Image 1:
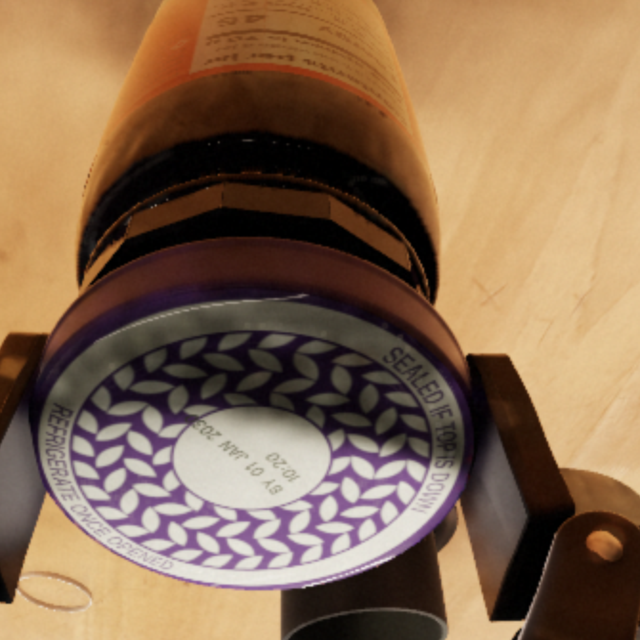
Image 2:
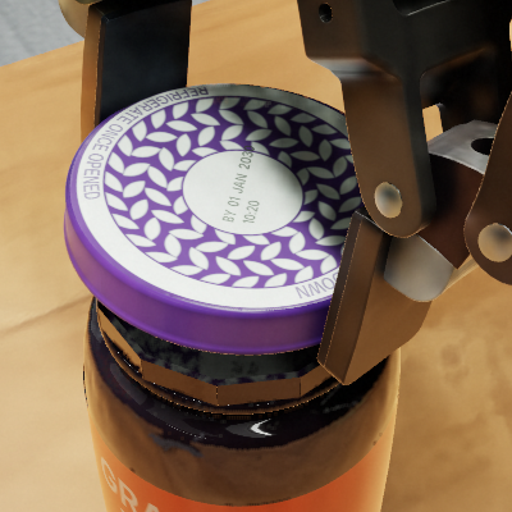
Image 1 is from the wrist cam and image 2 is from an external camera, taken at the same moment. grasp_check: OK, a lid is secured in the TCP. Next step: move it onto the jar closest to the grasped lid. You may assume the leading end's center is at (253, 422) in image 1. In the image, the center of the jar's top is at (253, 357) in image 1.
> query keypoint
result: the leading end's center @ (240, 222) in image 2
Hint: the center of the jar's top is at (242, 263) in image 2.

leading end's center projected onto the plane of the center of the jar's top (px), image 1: (256, 361)
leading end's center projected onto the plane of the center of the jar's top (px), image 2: (241, 267)
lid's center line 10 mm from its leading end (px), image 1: (251, 469)
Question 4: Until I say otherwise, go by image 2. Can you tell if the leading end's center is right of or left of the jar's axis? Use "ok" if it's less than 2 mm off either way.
ok
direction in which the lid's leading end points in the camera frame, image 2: [-0.13, 0.73, 0.67]
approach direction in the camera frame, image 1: [0.02, -0.52, 0.86]
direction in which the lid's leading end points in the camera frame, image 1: [0.01, -0.43, 0.90]
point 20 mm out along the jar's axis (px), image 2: (241, 194)
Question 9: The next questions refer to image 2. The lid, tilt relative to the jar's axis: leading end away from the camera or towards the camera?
towards
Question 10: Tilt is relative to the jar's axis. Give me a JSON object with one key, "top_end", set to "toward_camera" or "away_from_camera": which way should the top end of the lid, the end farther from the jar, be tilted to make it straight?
{"top_end": "toward_camera"}
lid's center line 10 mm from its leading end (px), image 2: (244, 184)
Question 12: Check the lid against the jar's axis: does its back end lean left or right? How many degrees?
5° right
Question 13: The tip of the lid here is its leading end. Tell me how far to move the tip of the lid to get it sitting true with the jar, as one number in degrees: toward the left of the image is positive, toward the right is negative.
-5°
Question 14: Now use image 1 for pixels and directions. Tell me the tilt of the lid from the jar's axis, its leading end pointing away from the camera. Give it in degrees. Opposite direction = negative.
6
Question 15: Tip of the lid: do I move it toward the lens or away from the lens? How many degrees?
Toward the lens, 6°
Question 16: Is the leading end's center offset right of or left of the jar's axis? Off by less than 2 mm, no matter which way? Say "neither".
neither
